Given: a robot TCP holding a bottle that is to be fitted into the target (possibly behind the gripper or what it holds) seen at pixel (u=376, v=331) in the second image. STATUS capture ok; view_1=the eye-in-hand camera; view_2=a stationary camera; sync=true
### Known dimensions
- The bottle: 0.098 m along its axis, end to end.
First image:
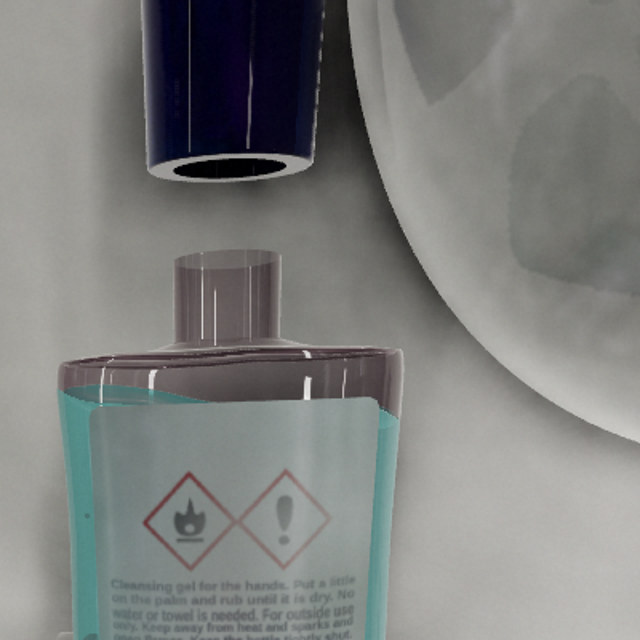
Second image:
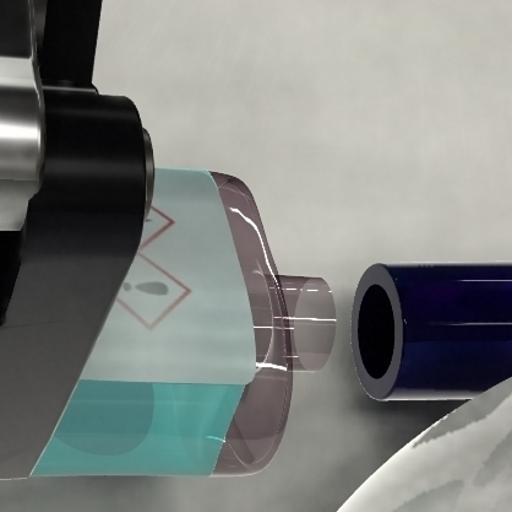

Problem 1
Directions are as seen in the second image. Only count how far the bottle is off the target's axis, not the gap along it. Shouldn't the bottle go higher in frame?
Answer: No
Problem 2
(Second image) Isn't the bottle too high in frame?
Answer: Yes
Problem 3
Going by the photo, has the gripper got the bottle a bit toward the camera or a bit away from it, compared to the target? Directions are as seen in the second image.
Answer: A bit toward the camera, 1.2 mm.
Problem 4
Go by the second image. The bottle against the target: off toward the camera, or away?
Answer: toward the camera
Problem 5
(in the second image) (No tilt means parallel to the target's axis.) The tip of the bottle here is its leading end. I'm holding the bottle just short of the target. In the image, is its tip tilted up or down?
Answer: Down
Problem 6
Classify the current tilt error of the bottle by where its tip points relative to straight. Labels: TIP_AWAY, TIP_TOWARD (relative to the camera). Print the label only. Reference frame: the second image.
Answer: TIP_AWAY
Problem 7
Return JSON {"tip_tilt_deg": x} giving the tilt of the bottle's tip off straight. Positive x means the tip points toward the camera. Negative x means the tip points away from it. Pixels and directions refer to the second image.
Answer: {"tip_tilt_deg": -4}
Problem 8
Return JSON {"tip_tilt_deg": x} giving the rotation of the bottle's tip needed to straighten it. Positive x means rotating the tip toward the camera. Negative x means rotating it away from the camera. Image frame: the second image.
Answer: {"tip_tilt_deg": 4}
